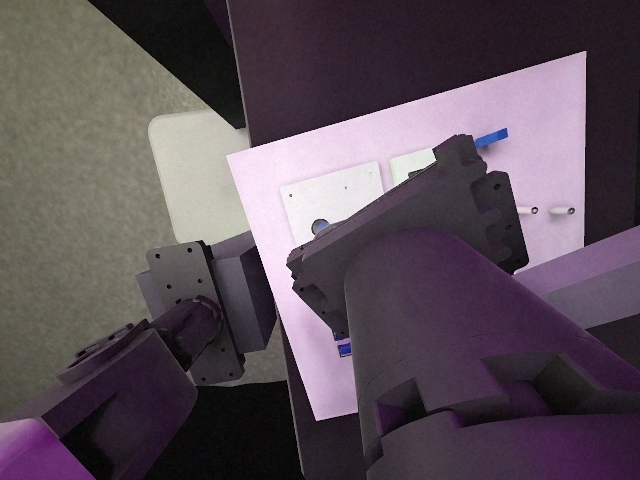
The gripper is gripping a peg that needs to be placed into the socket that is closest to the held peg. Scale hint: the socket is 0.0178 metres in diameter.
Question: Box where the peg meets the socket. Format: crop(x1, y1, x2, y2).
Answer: crop(290, 180, 390, 280)
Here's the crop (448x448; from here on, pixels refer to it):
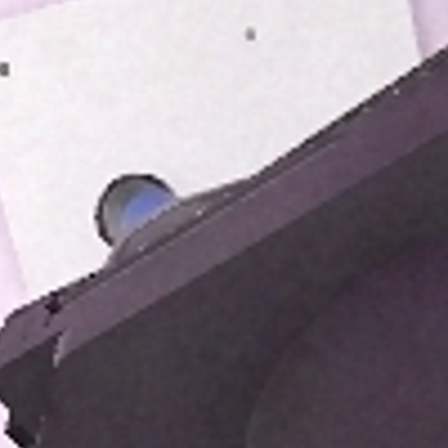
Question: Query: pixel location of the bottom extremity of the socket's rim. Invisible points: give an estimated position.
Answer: [137, 251]
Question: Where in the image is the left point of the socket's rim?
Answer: [101, 215]
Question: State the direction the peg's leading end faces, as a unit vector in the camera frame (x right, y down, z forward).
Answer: [-0.13, -0.36, 0.93]
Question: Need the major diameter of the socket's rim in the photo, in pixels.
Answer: 71 px
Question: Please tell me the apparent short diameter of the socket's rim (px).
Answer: 69 px
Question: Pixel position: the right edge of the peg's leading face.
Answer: [184, 218]
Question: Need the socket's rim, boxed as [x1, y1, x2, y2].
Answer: [102, 180, 172, 250]
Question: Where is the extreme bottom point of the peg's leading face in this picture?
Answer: [152, 249]
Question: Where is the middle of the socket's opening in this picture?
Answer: [137, 215]
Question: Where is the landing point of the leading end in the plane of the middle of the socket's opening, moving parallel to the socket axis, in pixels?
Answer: [152, 217]
